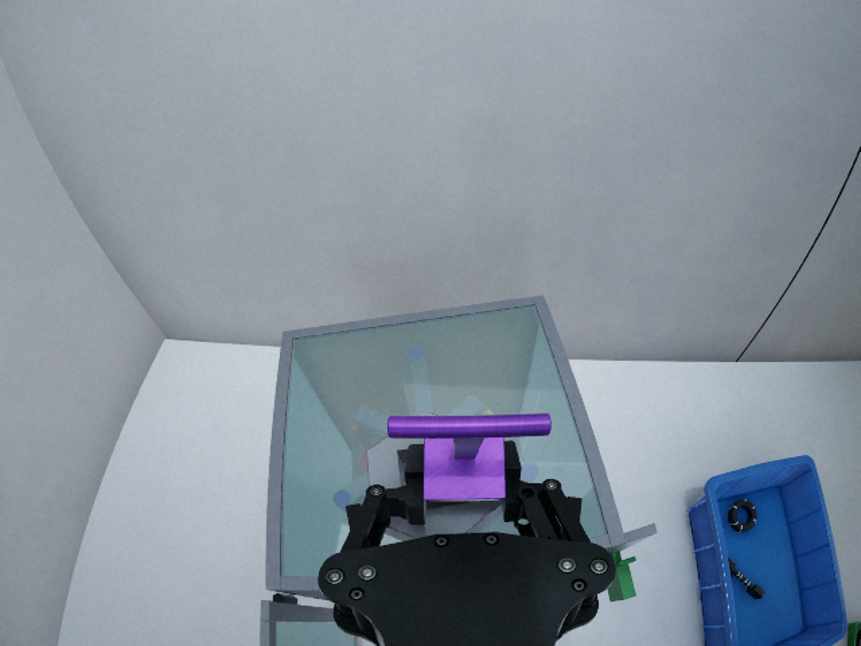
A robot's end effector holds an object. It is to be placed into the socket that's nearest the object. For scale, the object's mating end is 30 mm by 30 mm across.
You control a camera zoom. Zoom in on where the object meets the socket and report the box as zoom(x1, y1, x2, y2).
zoom(320, 250, 600, 530)
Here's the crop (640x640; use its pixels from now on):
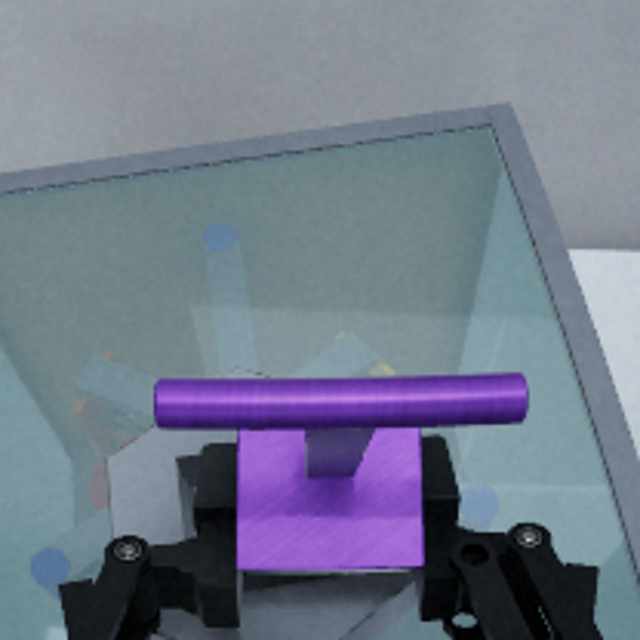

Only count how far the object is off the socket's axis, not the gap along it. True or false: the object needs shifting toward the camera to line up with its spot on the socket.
False

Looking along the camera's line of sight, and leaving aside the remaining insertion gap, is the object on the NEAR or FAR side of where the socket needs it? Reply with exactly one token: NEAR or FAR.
NEAR

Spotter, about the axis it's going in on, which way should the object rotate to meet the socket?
Counterclockwise

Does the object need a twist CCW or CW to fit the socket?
It needs a 9.3° twist CCW.

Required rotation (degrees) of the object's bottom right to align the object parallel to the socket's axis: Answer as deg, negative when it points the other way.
0.1

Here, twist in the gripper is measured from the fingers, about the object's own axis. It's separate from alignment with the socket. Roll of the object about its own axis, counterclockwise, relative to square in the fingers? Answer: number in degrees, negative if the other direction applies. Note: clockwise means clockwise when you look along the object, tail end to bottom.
-1.3

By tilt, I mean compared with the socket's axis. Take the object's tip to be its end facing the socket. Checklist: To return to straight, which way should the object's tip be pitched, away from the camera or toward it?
The tip should be pitched 14.2° toward the camera.

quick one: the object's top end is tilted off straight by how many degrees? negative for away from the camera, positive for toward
+14.2°
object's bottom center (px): [324, 498]
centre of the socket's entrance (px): [259, 515]
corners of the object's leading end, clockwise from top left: [248, 424], [399, 422], [402, 571], [247, 573]
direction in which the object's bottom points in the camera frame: [0.05, 0.43, 0.90]
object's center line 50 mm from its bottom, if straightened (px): [320, 387]
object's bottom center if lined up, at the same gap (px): [255, 497]
